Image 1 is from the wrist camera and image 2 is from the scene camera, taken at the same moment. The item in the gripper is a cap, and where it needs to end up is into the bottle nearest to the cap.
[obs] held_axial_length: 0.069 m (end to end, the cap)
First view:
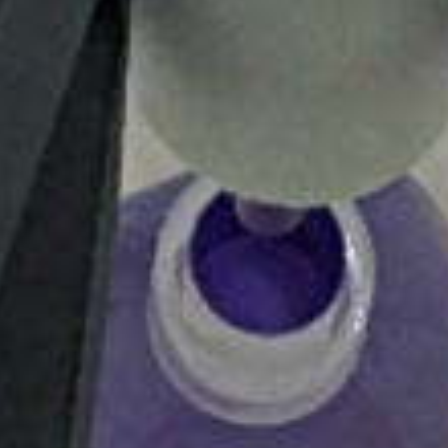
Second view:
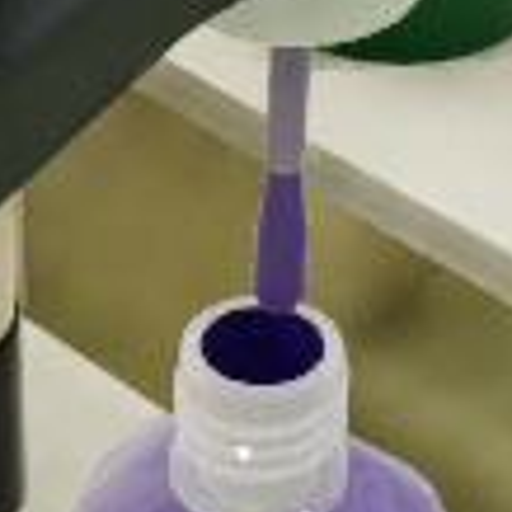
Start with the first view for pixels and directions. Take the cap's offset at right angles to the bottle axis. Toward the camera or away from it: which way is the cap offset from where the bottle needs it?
Away

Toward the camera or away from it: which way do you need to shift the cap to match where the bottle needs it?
Toward

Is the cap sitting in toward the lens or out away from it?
out
